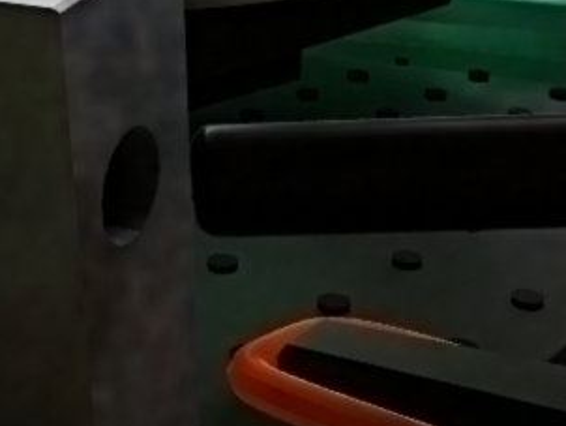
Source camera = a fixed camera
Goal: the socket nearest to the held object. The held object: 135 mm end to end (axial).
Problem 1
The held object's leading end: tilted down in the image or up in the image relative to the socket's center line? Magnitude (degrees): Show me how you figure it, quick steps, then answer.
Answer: Leading end at (191, 181)
30 mm back along its center line: (514, 170)
If it were straight, that would be at (513, 237)
The difference has a component of 69.7 px up in the image
At about 11.25 px/mm, that's 69.7 / 11.25 = 6.2 mm
Its back end leans asin(6.2 / 30) = 12° that way, so its leading end points down in the image
So: 12 deg down

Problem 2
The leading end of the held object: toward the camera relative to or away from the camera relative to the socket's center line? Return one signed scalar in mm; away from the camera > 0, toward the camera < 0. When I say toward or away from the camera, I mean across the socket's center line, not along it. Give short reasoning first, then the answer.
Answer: Leading end at (191, 181), socket at (131, 185)
Gap along the axis ≈ 5.1 mm
Pushed straight in, it lands at (143, 173)
Its miss has a component of 9.5 px away from the camera
Scale that way ≈ 4.37 px/mm
Offset = 9.5 / 4.37 = 2.2 mm
So: 2.2

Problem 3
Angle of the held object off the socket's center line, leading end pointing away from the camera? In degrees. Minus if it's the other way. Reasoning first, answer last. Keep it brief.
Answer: If it were straight, the held object would be seen about 68° from end-on
It's seen about 86° from end-on
Its back end leans 86 - 68 = 18° away from the camera, so its leading end points toward the camera
So: -18

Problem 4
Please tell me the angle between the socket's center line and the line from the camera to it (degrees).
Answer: 65
